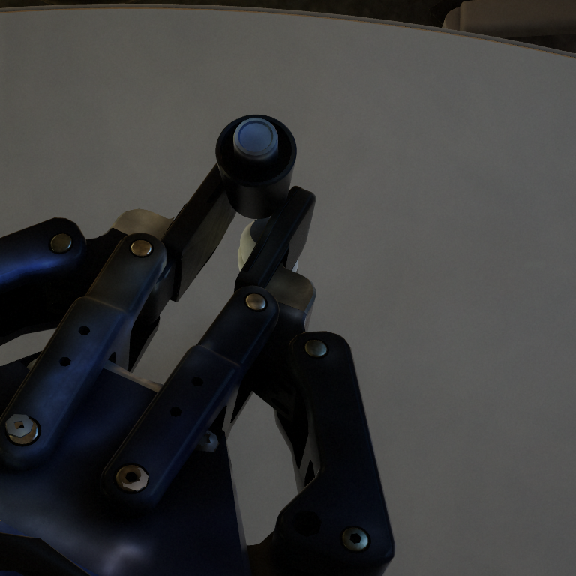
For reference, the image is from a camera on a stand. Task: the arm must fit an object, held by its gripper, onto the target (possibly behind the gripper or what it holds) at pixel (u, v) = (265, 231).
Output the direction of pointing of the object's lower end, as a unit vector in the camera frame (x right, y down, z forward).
[-0.01, 0.34, 0.94]
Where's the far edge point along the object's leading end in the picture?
(254, 164)
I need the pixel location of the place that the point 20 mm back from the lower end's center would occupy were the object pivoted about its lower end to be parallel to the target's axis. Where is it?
(254, 163)
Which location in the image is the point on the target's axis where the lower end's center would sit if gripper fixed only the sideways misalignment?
(263, 213)
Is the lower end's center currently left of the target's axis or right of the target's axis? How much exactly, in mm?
1.0 mm left
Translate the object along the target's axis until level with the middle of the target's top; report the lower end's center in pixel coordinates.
(259, 211)
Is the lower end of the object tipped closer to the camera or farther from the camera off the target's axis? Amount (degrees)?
4° closer
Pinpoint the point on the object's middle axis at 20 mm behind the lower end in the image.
(256, 157)
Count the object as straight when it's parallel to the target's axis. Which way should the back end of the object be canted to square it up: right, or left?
It should be canted left.
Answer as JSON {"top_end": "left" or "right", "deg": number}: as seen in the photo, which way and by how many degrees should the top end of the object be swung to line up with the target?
{"top_end": "left", "deg": 2}
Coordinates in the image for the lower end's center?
(257, 192)
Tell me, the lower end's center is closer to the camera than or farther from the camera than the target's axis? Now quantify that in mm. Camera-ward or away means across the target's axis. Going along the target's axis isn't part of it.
5.6 mm farther
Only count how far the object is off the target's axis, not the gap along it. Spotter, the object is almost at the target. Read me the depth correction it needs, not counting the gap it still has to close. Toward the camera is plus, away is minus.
+5.6 mm
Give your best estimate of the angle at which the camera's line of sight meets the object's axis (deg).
25
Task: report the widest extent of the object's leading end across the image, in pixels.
61
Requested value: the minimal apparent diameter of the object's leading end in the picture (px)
56
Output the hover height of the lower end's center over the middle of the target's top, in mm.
15.1
